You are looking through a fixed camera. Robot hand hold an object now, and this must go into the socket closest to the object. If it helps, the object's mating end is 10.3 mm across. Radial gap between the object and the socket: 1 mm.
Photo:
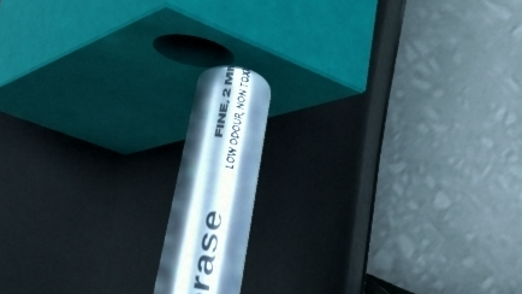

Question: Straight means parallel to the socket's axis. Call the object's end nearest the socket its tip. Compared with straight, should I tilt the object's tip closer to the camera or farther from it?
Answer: Closer to the camera.

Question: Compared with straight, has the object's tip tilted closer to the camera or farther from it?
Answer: Farther from the camera.

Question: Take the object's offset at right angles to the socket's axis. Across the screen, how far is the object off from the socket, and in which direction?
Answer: 7 mm to the right

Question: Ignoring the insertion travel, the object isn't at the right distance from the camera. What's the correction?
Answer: Move it farther from the camera.
